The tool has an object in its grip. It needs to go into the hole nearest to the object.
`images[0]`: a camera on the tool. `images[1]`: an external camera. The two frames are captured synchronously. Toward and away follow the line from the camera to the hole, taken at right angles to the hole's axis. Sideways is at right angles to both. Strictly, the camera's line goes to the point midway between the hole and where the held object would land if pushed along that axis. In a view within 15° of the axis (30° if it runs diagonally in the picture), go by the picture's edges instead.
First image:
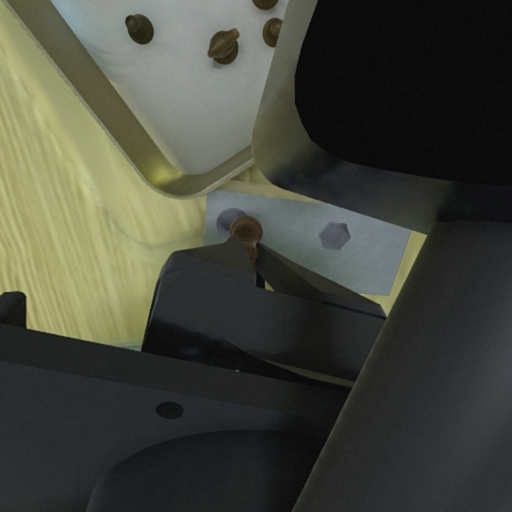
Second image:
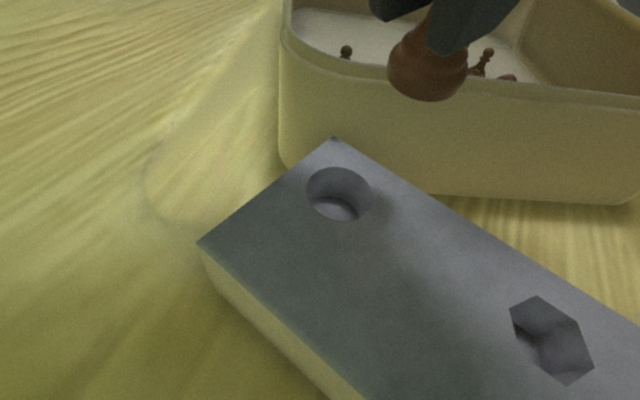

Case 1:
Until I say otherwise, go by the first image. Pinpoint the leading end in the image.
(246, 229)
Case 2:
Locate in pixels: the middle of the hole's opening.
(233, 224)
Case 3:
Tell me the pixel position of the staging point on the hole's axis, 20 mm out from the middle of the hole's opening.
(232, 236)
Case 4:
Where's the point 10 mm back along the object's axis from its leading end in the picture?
(246, 240)
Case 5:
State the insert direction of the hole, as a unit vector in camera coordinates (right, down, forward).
[-0.04, -0.41, 0.91]
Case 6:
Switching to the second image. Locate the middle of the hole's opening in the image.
(339, 191)
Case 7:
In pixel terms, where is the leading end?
(422, 77)
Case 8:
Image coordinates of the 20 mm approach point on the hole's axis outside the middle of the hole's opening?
(356, 139)
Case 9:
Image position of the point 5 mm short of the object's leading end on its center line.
(431, 55)
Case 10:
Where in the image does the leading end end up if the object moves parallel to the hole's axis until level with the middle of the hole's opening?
(374, 184)
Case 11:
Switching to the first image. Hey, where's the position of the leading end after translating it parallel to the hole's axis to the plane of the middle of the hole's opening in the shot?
(245, 209)
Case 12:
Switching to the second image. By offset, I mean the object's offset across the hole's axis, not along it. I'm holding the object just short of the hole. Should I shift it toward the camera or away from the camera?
I should shift it toward the camera.
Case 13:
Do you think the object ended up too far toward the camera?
No
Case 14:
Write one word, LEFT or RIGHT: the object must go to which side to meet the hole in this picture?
LEFT
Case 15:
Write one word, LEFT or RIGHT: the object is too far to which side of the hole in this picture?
RIGHT
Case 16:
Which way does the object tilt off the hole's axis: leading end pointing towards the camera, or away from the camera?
Away
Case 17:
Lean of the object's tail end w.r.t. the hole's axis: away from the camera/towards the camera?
Towards
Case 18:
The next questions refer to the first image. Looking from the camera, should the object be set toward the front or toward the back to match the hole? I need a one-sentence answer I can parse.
It should be set toward the back.
